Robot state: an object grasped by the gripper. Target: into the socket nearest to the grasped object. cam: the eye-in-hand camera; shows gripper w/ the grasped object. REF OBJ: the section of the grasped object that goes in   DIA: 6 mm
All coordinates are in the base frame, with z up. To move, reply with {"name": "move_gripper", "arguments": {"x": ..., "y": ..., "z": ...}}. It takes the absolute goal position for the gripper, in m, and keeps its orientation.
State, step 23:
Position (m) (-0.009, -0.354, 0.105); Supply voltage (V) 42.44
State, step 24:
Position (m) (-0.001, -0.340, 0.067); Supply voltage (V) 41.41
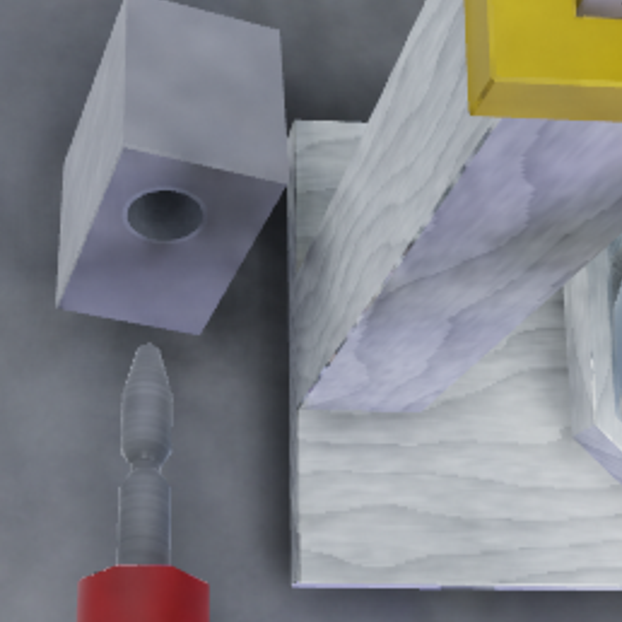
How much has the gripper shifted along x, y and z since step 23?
(0.008, 0.014, -0.038)
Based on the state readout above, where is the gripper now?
(-0.001, -0.340, 0.067)
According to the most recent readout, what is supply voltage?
41.41 V
